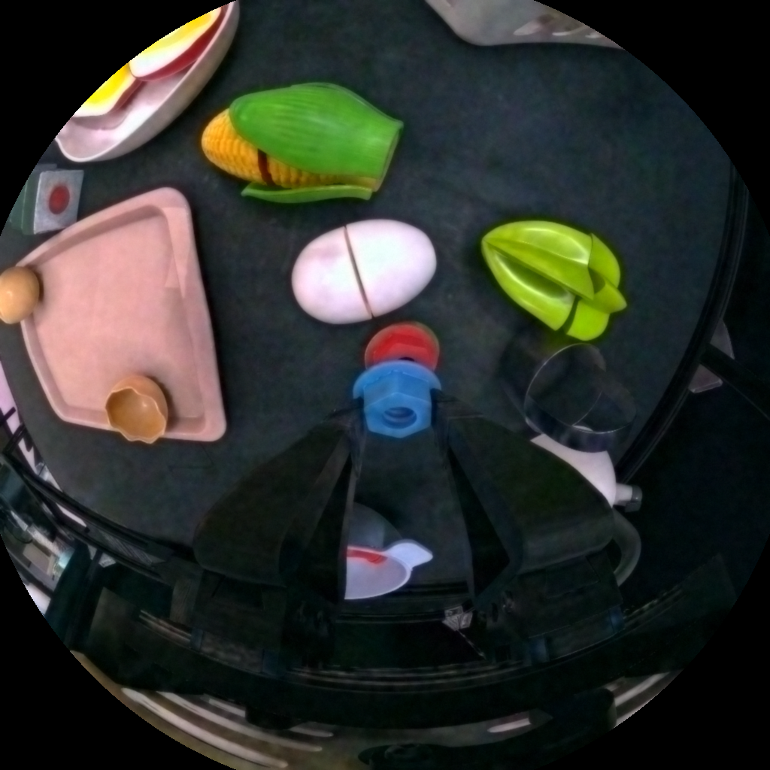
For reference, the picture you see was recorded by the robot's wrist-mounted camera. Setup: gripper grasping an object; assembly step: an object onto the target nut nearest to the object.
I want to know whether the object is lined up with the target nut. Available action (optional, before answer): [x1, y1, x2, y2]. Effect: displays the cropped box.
[310, 310, 480, 480]
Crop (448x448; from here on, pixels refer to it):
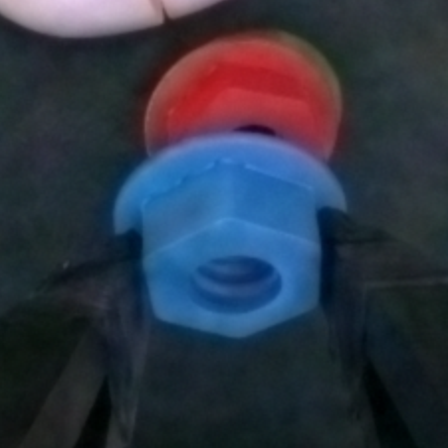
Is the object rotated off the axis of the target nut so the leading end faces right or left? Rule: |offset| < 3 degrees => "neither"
Right
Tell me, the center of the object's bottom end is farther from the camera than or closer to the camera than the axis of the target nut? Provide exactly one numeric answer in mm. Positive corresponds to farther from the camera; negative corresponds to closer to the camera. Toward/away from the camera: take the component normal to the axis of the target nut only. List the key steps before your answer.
Leading end at [229, 216], target nut at [252, 162]
Gap along the axis ≈ 12.4 mm
Pushed straight on, it lands at [221, 175]
Its miss has a component of 5.8 px farther from the camera
Scale that way ≈ 5.36 px/mm
Offset = 5.8 / 5.36 = 1.1 mm
=> 1.1
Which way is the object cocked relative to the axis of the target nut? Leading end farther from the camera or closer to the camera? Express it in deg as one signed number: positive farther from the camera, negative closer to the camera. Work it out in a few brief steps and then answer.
If it were straight, the object would be seen about 33° from end-on
It's seen about 47° from end-on
Its tail end leans 47 - 33 = 14° farther from the camera, so its leading end points closer to the camera
=> -14
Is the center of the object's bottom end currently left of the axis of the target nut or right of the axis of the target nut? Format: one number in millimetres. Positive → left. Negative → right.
5.3
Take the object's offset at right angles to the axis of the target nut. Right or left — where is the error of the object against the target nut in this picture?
Left
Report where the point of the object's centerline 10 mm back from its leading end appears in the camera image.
[233, 268]
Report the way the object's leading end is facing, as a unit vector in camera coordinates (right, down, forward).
[-0.02, -0.72, 0.70]
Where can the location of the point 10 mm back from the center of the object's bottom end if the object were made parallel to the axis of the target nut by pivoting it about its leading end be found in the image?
[237, 255]
